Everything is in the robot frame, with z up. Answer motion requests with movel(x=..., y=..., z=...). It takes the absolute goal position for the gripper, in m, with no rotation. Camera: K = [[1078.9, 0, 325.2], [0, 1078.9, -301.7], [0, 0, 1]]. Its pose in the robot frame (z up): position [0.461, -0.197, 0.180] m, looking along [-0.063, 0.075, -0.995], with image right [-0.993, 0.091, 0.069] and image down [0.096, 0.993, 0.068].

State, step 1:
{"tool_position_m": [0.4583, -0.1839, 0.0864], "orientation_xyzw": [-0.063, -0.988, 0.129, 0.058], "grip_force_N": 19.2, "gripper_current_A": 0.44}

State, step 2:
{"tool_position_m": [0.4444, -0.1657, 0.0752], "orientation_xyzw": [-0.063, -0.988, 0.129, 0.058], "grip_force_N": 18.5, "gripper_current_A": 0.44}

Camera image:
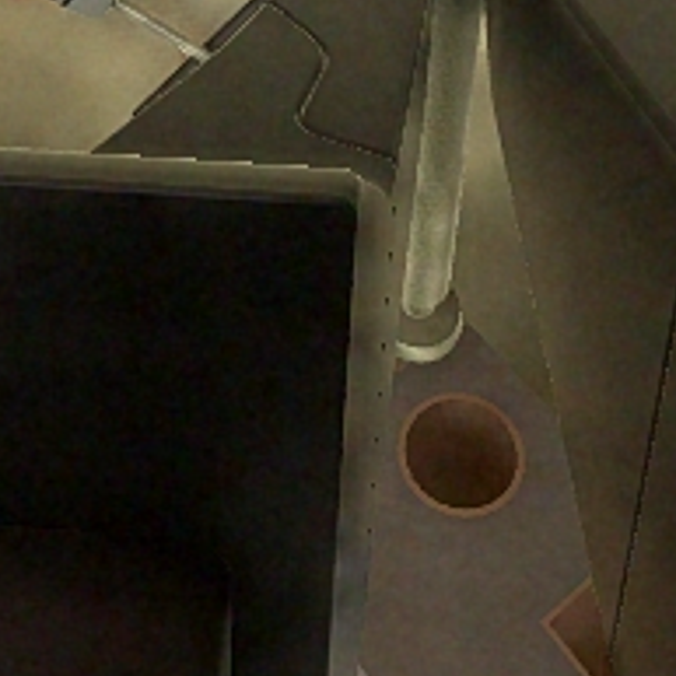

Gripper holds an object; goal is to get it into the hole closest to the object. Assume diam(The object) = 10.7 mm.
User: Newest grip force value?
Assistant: 18.5 N
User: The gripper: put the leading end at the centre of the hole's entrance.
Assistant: movel(x=0.4395, y=-0.1445, z=0.0696)
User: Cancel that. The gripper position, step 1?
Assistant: [0.4583, -0.1839, 0.0864]
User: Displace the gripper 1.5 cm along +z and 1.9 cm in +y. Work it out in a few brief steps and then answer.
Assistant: Now at [0.4444, -0.1657, 0.0752]
Move by [0.0000, 0.0190, 0.0150]
x: 0.4444 + 0.0000 = 0.4444
y: -0.1657 + 0.0190 = -0.1467
z: 0.0752 + 0.0150 = 0.0902
So: movel(x=0.4444, y=-0.1467, z=0.0902)
